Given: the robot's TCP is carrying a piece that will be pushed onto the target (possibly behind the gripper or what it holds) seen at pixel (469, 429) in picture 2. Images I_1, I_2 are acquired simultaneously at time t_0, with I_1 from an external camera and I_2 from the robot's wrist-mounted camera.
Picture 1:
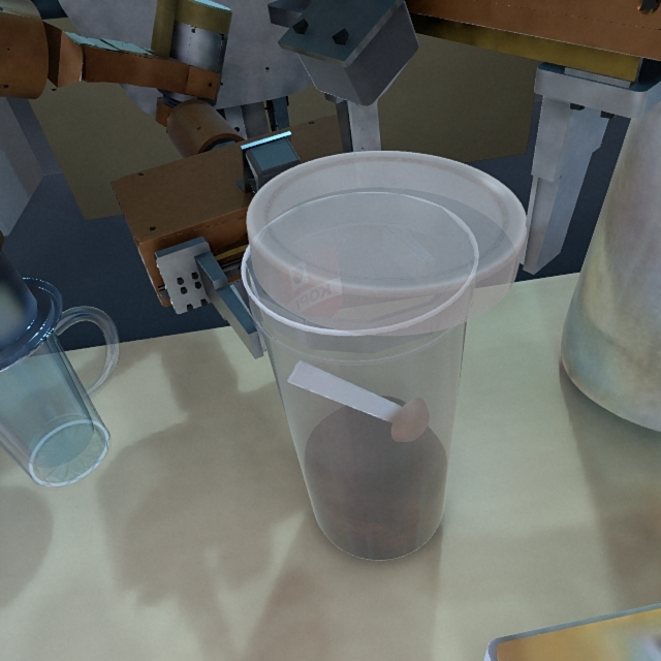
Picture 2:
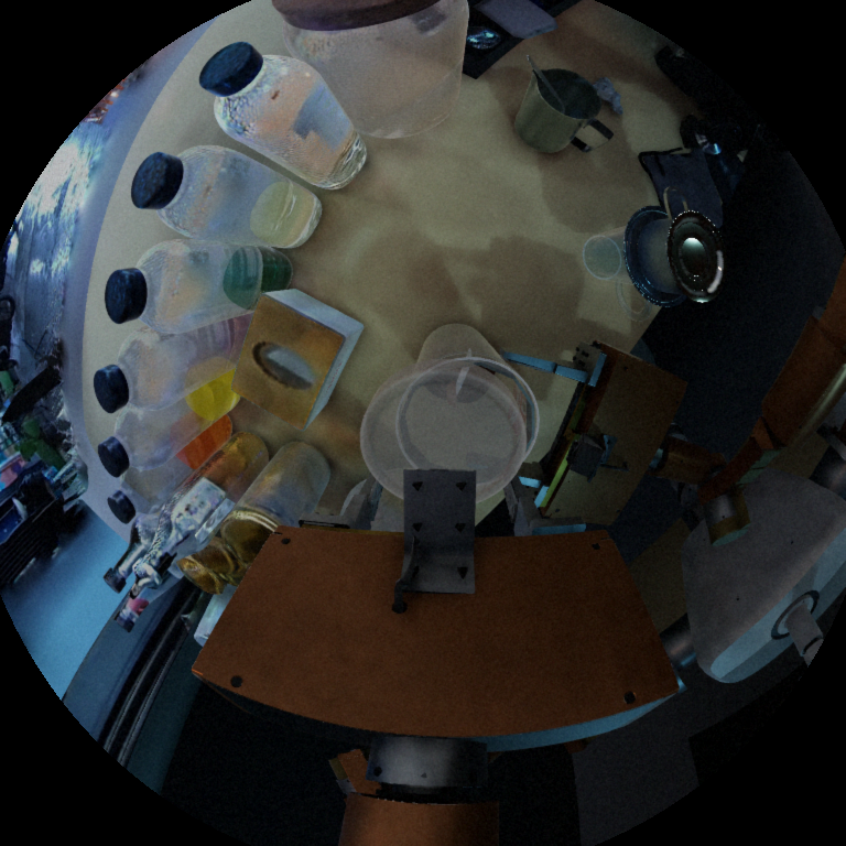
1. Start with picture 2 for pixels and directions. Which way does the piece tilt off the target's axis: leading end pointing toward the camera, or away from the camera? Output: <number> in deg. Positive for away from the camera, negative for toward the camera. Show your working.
If it were straight, the piece would be seen about 28° from end-on
It's seen about 32° from end-on
Its tail end leans 32 - 28 = 4° away from the camera, so its leading end points toward the camera
So: -4

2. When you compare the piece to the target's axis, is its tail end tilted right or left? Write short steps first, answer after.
Leading end at [443, 434]
10 mm back along its center line: [443, 443]
If it were straight, that would be at [443, 442]
The difference has a component of 0.7 px left
At about 1.7 px/mm, that's 0.7 / 1.7 = 0.4 mm
Its tail end leans asin(0.4 / 10) = 2° that way, so its leading end points right
So: left

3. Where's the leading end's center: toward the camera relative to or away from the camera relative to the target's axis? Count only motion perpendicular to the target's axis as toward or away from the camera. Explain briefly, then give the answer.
Picture 2: leading end at [443, 434], target at [469, 429]
Picture 1: leading end at [382, 248], target at [356, 248]
Let g be the gap along the axis, d the offset away from picture 2's camera, and s the offset to the right in picture 2
s ≈ -16.2 mm
In picture 2 it looks -0.2 mm out along the axis: 0.46 g + 0.88 d + 0.08 s = -0.2
In picture 1 it looks -0.8 mm out along the axis: 0.82 g + 0.41 d + 0.39 s = -0.8
Solving: g = 8.3 mm, d = -3.1 mm
So: toward

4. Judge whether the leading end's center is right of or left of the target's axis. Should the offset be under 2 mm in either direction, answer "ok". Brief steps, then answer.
Leading end at [443, 434], target at [469, 429]
Gap along the axis ≈ 8.3 mm
Pushed straight on, it lands at [443, 428]
Its miss has a component of 25.3 px left
Scale that way ≈ 1.56 px/mm
Offset = 25.3 / 1.56 = 16.2 mm
So: left
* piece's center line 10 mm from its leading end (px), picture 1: [383, 224]
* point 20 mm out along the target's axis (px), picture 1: [353, 204]
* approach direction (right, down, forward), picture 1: [0.10, 0.73, 0.68]
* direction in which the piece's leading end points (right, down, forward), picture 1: [0.02, 0.75, 0.66]
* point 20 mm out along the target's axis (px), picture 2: [471, 445]
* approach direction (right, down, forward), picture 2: [0.05, -0.43, 0.90]
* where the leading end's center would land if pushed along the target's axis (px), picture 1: [383, 266]

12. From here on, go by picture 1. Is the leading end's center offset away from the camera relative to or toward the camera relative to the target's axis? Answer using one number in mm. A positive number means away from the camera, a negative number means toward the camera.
-13.2
